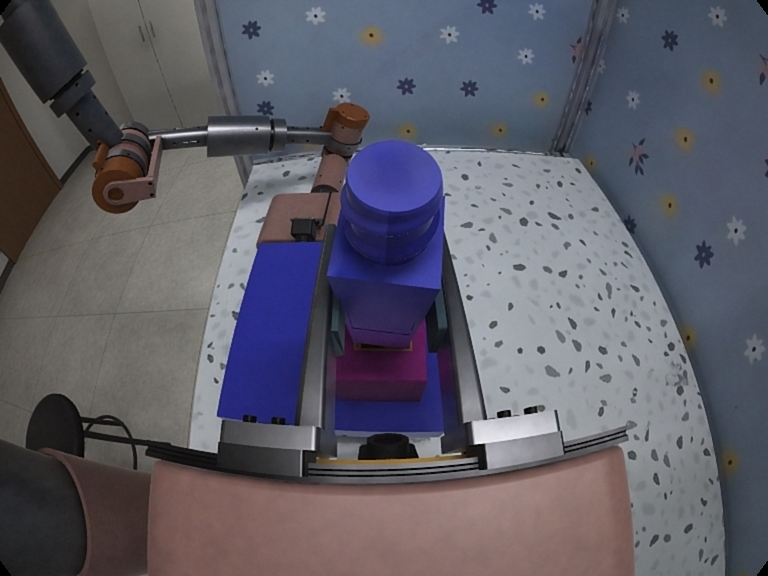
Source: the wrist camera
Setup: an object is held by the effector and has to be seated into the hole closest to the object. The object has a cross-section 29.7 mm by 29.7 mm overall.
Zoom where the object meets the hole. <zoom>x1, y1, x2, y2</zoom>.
<zoom>250, 110, 550, 410</zoom>
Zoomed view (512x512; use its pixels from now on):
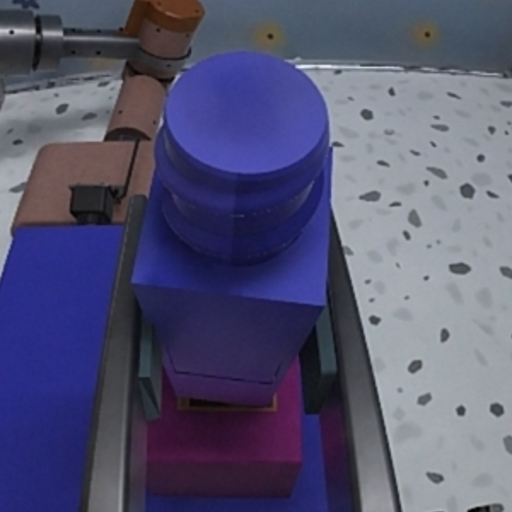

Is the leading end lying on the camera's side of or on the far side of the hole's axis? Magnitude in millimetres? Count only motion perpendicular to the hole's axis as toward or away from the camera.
Camera's side, 0.2 mm

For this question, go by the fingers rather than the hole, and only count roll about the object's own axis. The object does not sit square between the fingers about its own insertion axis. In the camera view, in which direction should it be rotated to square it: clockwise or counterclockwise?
Counterclockwise

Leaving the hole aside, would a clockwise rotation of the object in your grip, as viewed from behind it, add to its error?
Yes

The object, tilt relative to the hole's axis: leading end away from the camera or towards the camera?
Away

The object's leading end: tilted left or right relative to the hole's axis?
Left

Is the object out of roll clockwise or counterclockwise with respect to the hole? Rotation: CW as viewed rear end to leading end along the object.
Clockwise

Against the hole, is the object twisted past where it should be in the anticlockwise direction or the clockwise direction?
clockwise

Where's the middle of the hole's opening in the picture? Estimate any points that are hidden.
(227, 366)

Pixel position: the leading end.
(227, 358)

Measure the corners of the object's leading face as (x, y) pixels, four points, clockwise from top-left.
(189, 310), (276, 320), (267, 407), (176, 396)

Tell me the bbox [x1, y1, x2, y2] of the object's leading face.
[176, 310, 276, 407]

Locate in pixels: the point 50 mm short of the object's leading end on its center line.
(231, 308)

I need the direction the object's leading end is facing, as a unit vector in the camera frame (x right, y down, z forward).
[-0.02, 0.33, 0.94]

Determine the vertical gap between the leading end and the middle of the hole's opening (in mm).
6.2 mm

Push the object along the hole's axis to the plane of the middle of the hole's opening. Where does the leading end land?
(227, 366)

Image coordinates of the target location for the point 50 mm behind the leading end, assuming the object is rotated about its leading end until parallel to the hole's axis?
(222, 266)
